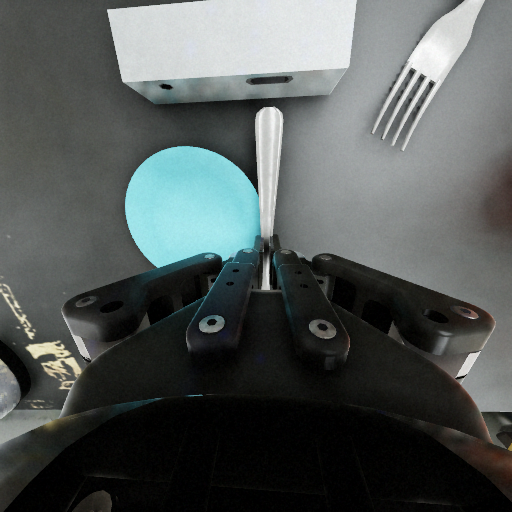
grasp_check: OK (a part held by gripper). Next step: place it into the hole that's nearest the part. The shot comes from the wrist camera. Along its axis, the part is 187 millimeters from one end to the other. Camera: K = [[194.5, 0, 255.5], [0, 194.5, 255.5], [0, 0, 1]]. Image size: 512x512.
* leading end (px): (269, 107)
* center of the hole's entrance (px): (269, 80)
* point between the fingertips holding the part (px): (266, 247)
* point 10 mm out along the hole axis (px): (269, 103)
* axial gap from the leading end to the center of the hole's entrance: 11 mm
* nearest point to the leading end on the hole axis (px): (269, 104)
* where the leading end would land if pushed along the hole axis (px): (269, 83)

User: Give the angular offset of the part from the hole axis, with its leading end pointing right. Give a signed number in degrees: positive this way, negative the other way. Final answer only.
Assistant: 1

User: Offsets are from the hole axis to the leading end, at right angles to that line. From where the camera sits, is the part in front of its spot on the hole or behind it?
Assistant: behind

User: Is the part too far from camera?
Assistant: Yes

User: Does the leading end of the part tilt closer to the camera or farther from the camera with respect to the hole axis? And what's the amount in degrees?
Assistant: 1° closer

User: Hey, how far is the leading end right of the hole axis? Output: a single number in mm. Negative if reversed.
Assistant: 0
